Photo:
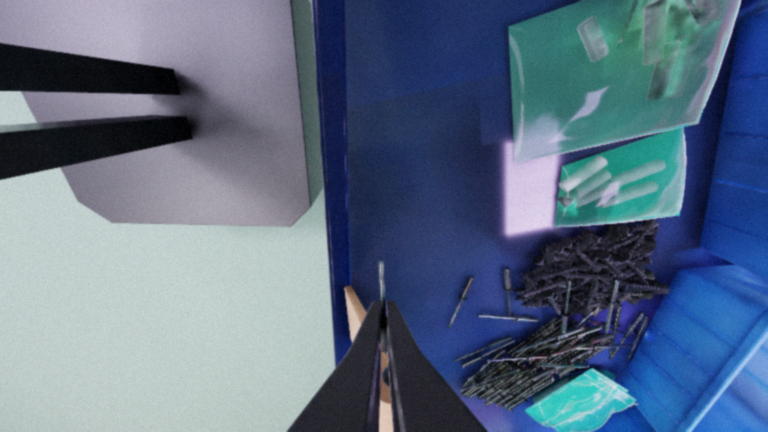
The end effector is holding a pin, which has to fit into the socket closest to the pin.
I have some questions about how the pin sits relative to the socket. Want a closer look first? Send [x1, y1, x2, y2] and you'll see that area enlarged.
[330, 300, 440, 410]
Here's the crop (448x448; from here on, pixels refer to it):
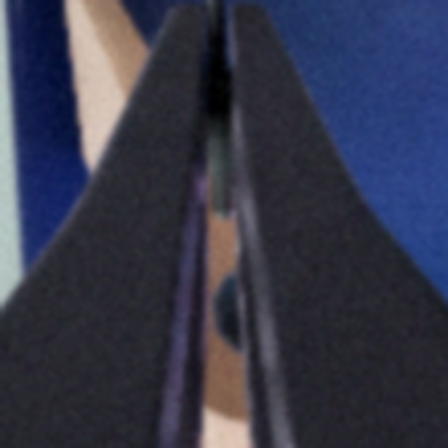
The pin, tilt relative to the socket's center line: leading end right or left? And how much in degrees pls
0°
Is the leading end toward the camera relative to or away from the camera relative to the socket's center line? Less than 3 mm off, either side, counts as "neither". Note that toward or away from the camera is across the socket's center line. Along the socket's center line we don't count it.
Away
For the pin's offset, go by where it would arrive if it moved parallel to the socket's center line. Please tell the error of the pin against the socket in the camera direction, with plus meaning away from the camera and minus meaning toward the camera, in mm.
+3.7 mm
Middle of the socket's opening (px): [257, 308]
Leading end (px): [226, 211]
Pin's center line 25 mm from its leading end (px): [217, 40]
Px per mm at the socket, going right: 9.0
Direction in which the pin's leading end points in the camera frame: [0.04, 0.91, 0.42]
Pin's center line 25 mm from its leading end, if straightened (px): [218, 42]
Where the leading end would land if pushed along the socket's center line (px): [228, 277]
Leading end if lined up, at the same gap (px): [256, 242]
